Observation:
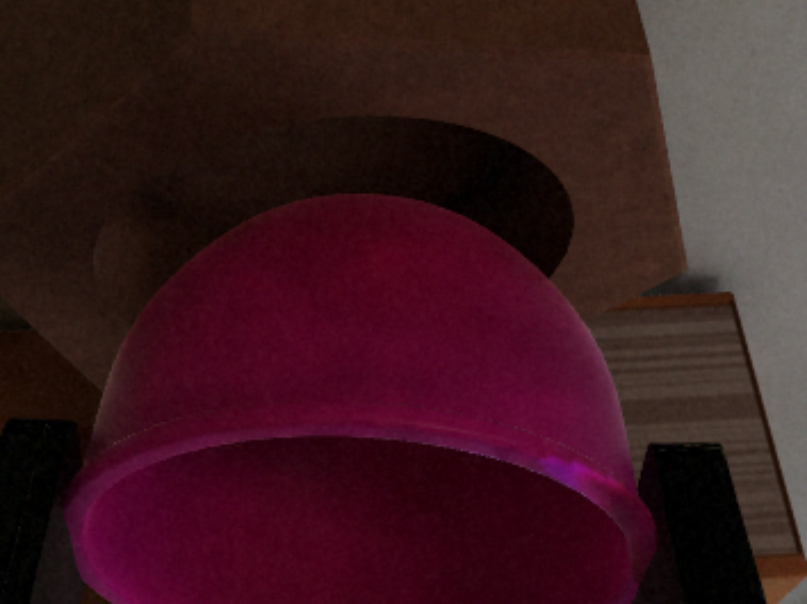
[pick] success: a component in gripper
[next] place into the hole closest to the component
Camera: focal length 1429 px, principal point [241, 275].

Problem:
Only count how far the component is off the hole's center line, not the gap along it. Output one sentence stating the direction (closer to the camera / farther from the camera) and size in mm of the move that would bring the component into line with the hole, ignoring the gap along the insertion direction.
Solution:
Move it 3 mm farther from the camera.
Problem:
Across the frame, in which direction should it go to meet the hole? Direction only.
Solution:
left
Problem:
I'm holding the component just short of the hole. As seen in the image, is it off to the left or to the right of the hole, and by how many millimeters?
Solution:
To the right, 3 mm
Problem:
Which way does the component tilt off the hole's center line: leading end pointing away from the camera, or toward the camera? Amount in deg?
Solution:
Away, 5°
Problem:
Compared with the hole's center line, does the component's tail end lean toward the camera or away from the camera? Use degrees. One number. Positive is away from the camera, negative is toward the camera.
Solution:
-5
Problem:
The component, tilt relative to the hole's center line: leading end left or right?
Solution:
Right
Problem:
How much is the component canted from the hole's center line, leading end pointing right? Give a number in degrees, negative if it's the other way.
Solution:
8
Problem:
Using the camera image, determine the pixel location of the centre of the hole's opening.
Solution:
[333, 259]
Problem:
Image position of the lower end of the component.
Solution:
[364, 281]
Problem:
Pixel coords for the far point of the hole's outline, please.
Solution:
[347, 364]
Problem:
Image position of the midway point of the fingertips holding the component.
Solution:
[355, 468]
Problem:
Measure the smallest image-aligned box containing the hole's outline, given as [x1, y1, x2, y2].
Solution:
[93, 115, 573, 367]
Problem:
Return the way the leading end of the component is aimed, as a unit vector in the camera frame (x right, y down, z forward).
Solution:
[0.08, -0.82, 0.56]
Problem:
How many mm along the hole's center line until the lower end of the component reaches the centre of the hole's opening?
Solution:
5 mm
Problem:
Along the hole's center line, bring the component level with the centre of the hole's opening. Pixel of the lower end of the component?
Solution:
[359, 241]
